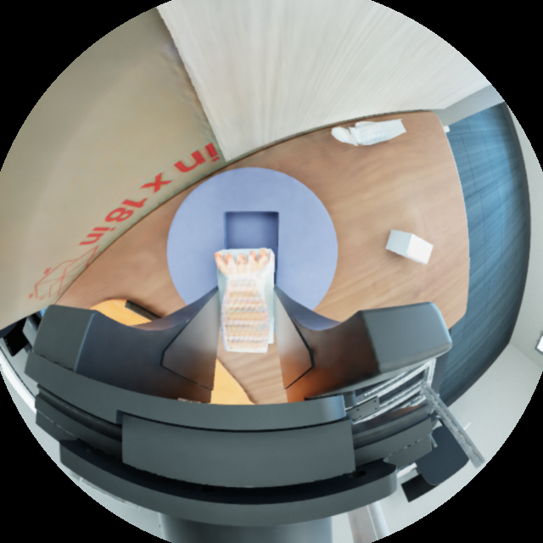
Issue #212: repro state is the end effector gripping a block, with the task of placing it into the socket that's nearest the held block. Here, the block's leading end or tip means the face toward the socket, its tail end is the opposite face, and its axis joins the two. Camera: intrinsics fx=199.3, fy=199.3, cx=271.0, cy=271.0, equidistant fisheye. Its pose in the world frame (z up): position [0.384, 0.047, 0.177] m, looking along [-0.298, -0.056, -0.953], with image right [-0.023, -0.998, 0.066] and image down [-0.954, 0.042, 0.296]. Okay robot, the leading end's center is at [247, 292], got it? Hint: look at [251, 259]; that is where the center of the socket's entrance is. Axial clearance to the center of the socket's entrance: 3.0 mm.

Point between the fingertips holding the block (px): [245, 288]
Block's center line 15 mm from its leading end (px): [247, 299]
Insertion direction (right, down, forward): [-0.07, -0.30, 0.95]
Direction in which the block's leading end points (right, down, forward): [-0.08, -0.25, 0.96]
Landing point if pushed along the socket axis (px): [247, 290]
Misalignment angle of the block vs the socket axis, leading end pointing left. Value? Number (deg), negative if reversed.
0.6
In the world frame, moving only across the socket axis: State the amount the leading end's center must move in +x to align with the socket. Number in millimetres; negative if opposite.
25
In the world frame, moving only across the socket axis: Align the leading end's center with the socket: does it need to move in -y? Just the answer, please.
Yes
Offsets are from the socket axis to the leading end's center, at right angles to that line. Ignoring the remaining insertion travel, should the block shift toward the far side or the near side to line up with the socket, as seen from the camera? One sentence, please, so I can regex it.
It should shift toward the near side.
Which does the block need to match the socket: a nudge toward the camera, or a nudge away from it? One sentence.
It needs a nudge toward the camera.
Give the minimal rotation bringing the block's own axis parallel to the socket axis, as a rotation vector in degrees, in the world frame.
[-1, -3, 0]
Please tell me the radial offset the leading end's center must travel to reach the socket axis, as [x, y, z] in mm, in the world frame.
[25.2, -4.0, 0.0]
